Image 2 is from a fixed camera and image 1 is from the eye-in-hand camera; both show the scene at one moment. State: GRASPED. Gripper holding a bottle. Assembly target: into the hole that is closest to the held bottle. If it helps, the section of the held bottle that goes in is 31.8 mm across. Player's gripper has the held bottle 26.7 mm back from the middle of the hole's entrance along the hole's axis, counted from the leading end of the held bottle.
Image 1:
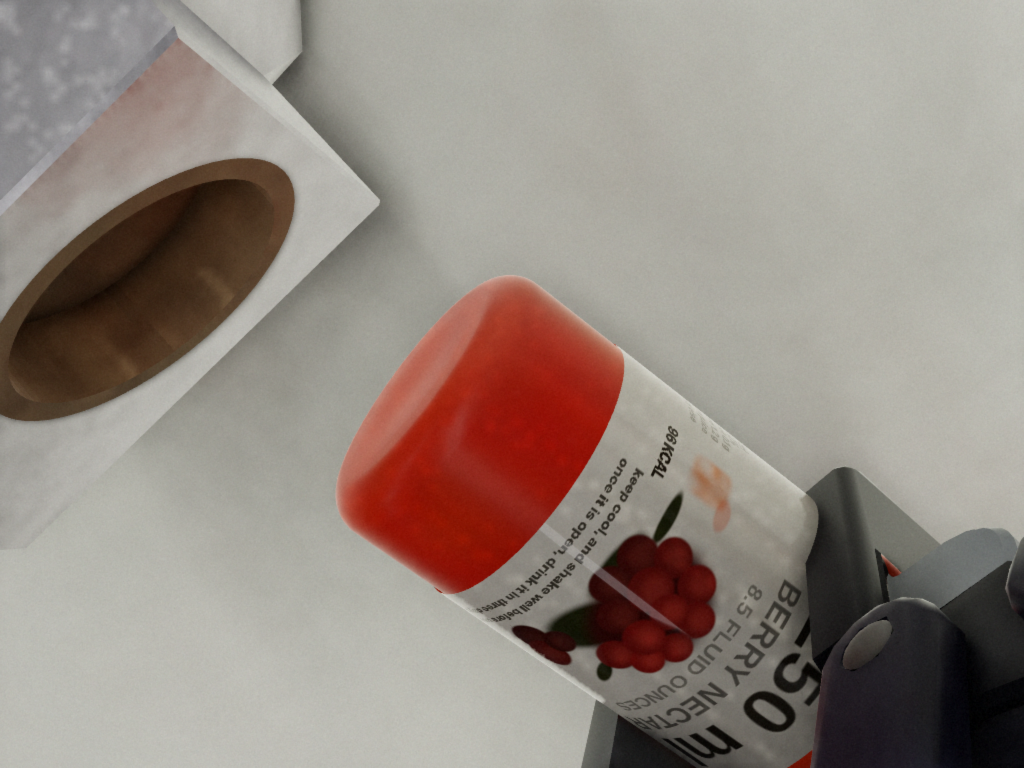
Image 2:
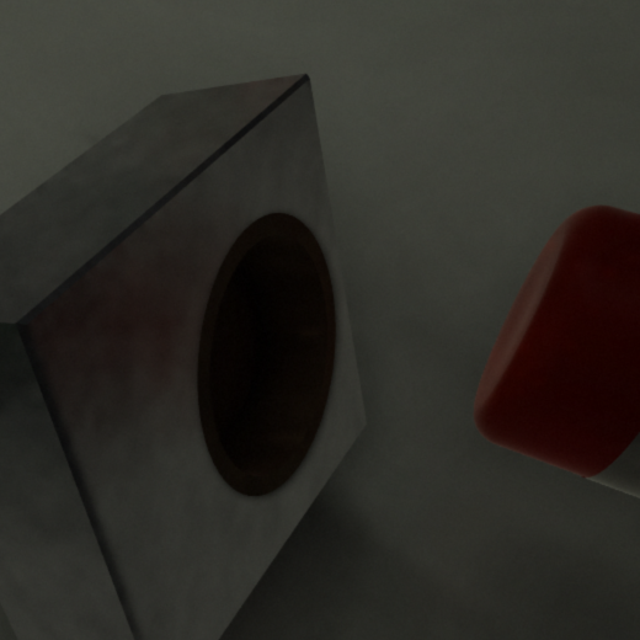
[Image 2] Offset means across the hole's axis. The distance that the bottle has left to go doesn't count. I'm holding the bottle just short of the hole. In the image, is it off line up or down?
up

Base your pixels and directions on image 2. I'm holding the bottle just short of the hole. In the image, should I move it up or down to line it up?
down

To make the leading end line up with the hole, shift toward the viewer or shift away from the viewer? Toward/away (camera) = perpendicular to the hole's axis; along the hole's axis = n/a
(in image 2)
toward

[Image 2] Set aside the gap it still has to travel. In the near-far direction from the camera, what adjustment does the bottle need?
Move it nearer the camera.

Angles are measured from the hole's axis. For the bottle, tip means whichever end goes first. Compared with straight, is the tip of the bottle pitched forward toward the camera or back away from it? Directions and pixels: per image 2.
The tip is pitched forward toward the camera.

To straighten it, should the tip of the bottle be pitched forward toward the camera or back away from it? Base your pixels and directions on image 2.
The tip should be pitched back away from the camera.
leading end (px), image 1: (412, 383)
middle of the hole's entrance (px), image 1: (149, 295)
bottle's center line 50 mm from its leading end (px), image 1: (763, 639)
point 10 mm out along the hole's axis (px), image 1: (207, 362)
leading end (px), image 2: (517, 319)
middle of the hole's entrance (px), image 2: (273, 357)
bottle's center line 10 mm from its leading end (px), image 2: (600, 345)
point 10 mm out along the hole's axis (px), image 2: (343, 362)
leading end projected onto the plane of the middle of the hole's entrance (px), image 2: (319, 312)
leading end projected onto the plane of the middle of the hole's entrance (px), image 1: (250, 203)
